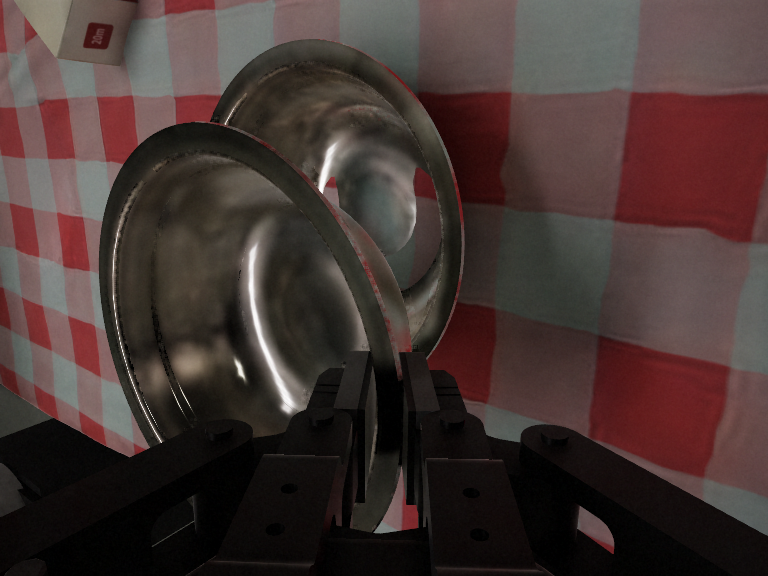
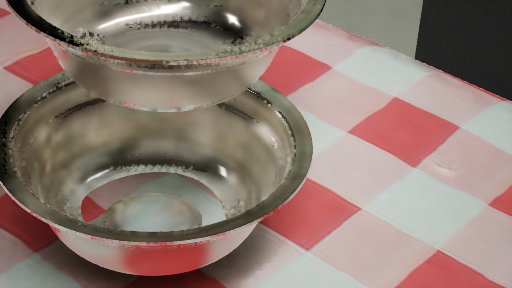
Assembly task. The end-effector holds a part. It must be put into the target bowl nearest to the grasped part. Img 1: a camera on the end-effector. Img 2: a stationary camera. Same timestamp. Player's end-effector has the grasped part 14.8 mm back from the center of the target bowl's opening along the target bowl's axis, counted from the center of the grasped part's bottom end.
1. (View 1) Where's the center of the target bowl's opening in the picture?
[308, 228]
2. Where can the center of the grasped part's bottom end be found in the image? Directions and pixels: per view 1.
[321, 317]
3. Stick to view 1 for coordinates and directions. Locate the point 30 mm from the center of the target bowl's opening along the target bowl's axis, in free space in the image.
[246, 240]
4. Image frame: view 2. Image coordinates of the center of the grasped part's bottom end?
[163, 67]
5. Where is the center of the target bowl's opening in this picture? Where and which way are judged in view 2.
[151, 139]
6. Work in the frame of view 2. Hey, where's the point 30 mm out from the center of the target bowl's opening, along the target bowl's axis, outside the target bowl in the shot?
[151, 79]
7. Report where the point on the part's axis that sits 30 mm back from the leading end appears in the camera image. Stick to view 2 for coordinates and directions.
[165, 6]
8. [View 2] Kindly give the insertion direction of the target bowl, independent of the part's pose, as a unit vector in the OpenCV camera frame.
[-0.05, 0.81, 0.58]
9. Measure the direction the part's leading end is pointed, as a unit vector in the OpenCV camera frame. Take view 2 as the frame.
[-0.06, 0.82, 0.58]
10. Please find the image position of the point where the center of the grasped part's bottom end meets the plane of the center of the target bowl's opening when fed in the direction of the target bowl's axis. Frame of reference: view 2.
[163, 95]
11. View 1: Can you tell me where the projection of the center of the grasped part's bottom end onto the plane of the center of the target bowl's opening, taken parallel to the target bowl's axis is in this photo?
[348, 307]
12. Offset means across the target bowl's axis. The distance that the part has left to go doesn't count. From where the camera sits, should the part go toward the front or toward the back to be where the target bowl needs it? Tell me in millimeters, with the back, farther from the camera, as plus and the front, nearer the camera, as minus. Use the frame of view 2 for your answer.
-33.2 mm
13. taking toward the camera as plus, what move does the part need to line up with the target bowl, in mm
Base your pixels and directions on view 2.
+33.2 mm
